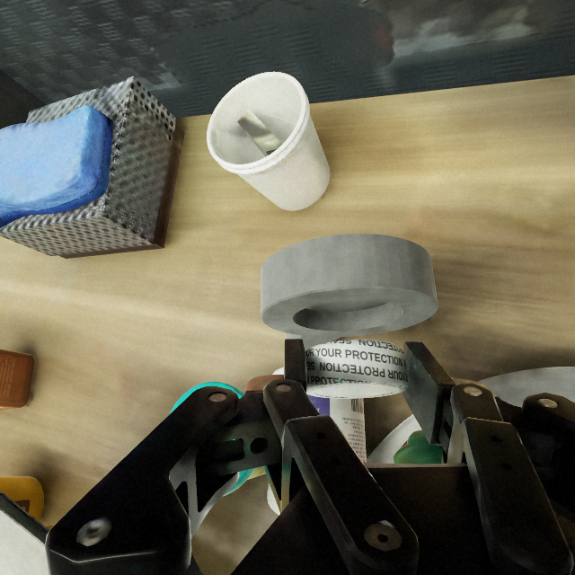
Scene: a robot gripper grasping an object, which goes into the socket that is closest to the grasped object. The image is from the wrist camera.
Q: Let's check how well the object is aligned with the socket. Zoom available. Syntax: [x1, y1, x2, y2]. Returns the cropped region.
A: [230, 220, 480, 470]
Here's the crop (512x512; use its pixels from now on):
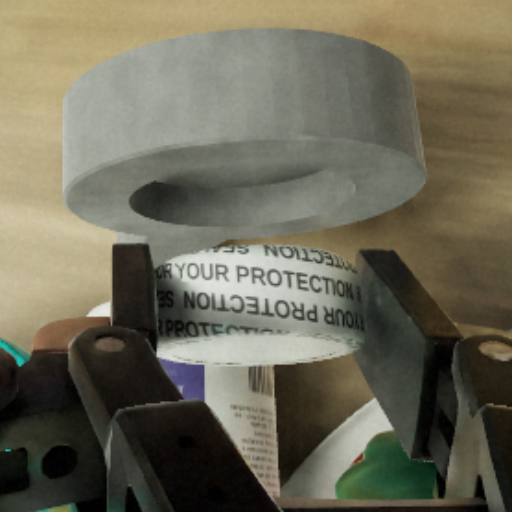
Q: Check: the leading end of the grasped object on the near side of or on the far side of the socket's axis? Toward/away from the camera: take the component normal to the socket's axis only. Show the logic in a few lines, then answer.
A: Leading end at [250, 270], socket at [240, 199]
Gap along the axis ≈ 15.8 mm
Pushed straight in, it lands at [244, 190]
Its miss has a component of 8.4 px to the near side
Scale that way ≈ 1.37 px/mm
Offset = 8.4 / 1.37 = 6.1 mm
Answer: Near side
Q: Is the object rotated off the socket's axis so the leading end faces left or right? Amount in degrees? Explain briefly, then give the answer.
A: Leading end at [250, 270]
10 mm back along its center line: [253, 322]
If it were straight, that would be at [254, 323]
The difference has a component of 0.3 px left
At about 5.4 px/mm, that's 0.3 / 5.4 = 0.1 mm
Its tail end leans asin(0.1 / 10) = 1° that way, so its leading end points right
Answer: 1 degree right
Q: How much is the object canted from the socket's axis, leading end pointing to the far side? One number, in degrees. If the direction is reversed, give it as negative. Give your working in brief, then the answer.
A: If it were straight, the object would be seen about 79° from end-on
It's seen about 76° from end-on
Its tail end leans 79 - 76 = 3° to the near side, so its leading end points to the far side
Answer: 3
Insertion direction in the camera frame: [-0.02, -0.94, 0.34]
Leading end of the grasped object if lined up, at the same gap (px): [246, 276]
